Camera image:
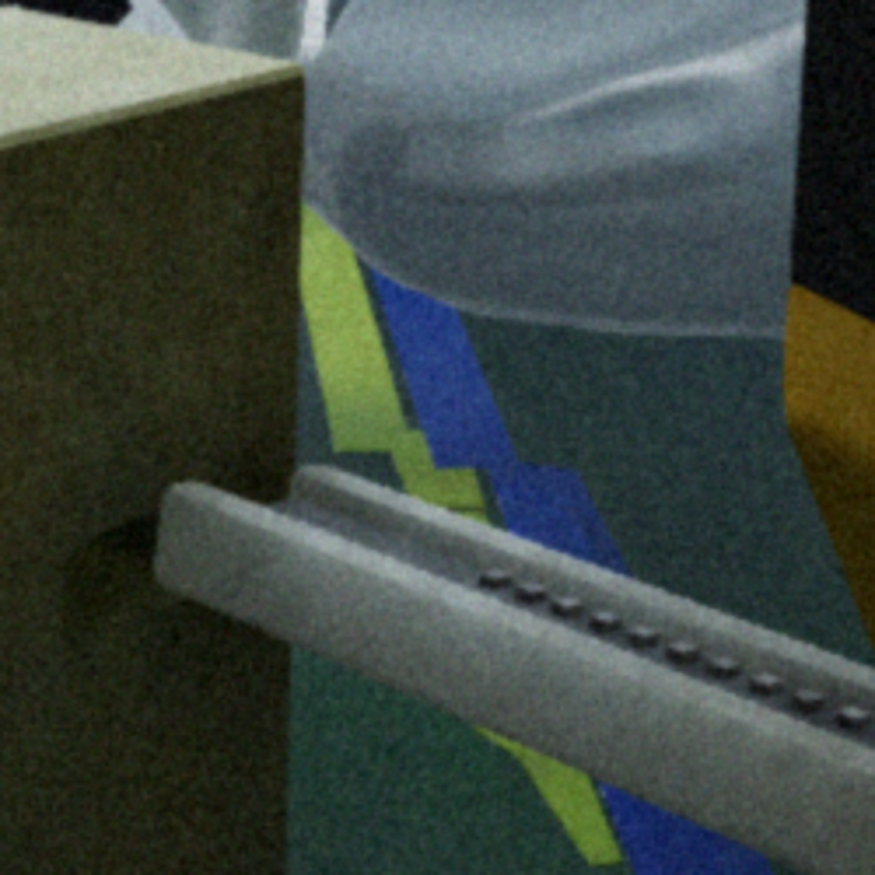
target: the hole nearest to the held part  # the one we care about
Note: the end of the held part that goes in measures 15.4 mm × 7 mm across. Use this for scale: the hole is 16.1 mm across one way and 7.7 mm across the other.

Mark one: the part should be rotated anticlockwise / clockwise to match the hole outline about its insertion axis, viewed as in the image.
anticlockwise
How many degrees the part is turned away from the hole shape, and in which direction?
10° clockwise
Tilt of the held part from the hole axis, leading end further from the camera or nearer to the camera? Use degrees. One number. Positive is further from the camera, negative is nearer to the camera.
7
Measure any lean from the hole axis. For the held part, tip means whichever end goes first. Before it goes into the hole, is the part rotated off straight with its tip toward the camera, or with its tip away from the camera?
It's rotated with its tip away from the camera.
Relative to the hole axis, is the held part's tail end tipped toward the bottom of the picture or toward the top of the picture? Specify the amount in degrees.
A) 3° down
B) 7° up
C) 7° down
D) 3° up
A
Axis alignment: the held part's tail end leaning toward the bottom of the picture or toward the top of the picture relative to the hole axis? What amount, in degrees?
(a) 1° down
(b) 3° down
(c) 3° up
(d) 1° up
b
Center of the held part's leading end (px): [234, 518]
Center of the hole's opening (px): [147, 565]
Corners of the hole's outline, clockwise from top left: [63, 550], [224, 478], [223, 578], [64, 658]
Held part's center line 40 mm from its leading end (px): [736, 723]
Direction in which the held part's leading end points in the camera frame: [-0.74, -0.23, 0.63]
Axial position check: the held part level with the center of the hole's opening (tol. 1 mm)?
No
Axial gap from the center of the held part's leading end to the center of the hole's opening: 6 mm
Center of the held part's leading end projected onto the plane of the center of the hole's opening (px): [160, 494]
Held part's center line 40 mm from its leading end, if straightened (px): [781, 703]
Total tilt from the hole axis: 7°
